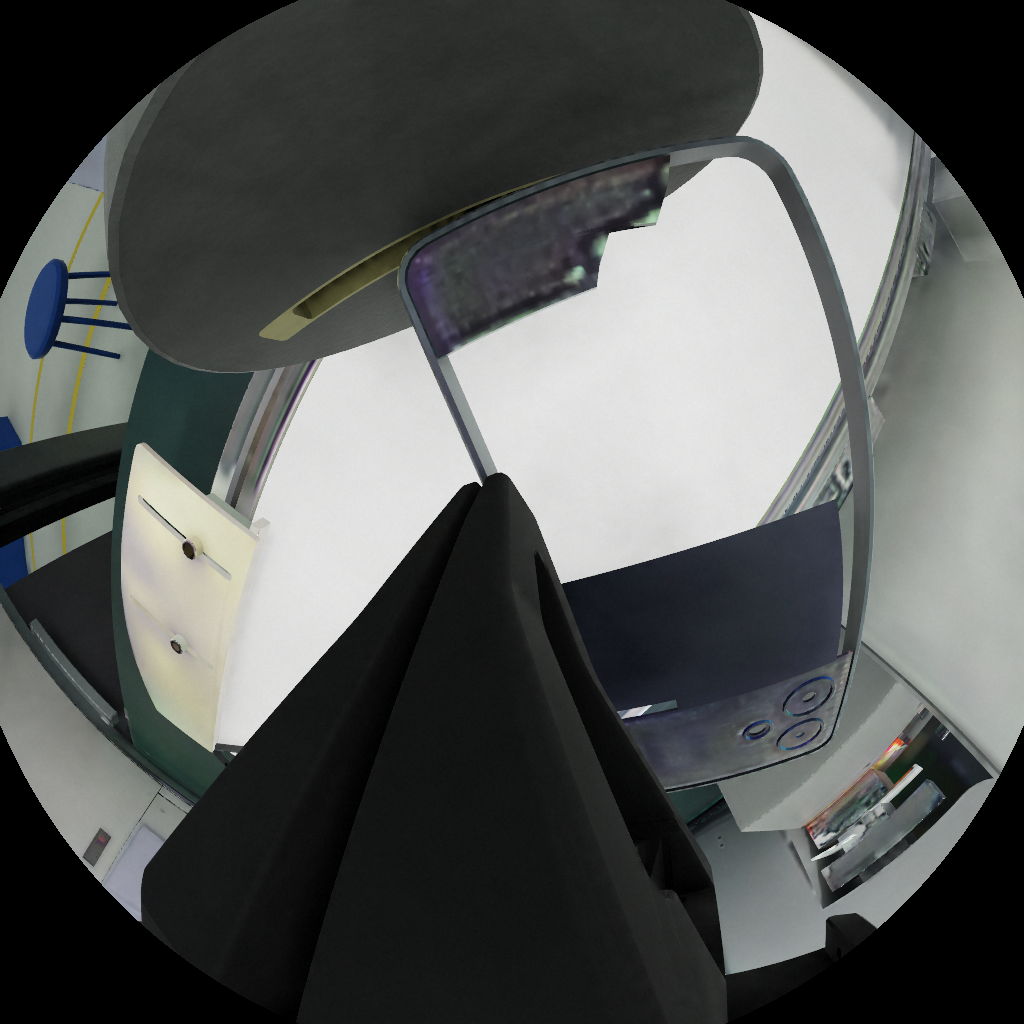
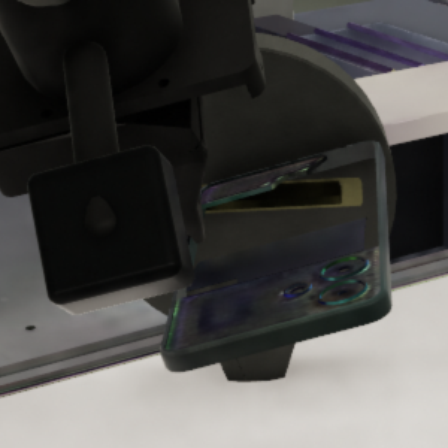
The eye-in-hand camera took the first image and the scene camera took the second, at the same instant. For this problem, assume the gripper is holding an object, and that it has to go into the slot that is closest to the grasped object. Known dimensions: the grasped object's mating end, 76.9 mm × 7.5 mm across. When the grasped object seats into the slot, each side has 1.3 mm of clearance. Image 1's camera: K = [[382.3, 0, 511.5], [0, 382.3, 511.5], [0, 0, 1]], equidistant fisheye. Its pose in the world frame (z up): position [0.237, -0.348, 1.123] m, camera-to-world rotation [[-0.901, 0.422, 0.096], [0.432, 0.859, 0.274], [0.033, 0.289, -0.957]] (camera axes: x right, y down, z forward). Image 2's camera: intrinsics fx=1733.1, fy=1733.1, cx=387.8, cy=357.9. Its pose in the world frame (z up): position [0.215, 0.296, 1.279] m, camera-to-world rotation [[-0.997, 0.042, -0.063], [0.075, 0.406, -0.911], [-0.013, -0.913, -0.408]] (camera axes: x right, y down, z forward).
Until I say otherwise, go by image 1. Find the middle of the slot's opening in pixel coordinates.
(471, 219)
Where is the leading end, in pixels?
(581, 173)
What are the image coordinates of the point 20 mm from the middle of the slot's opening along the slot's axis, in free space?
(516, 300)
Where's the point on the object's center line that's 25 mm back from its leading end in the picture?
(641, 294)
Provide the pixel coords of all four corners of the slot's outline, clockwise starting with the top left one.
(288, 311), (650, 156), (635, 178), (311, 319)
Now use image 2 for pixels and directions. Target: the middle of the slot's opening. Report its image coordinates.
(244, 197)
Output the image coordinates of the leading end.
(290, 169)
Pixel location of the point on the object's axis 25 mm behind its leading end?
(288, 188)
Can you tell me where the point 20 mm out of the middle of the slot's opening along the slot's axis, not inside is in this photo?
(244, 213)
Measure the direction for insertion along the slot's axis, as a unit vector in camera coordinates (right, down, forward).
[-0.07, -0.41, 0.91]
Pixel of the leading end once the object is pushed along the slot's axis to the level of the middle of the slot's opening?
(290, 165)
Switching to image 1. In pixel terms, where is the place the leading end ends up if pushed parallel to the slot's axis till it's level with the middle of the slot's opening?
(569, 155)
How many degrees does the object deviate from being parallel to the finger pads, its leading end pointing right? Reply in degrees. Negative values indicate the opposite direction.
0
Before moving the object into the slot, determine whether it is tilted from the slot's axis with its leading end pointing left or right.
right
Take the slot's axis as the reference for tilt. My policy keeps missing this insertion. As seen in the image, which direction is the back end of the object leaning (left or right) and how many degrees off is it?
Left, 3 degrees
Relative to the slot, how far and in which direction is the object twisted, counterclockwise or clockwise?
It's twisted 14° counterclockwise.
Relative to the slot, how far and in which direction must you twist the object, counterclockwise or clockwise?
Twist it 14° clockwise.
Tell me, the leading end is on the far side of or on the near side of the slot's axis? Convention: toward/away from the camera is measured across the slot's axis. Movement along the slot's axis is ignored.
near side
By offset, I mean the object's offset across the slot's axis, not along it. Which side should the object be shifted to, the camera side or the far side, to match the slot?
The far side, 6.3 mm.
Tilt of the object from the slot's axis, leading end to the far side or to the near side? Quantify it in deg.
1° to the far side
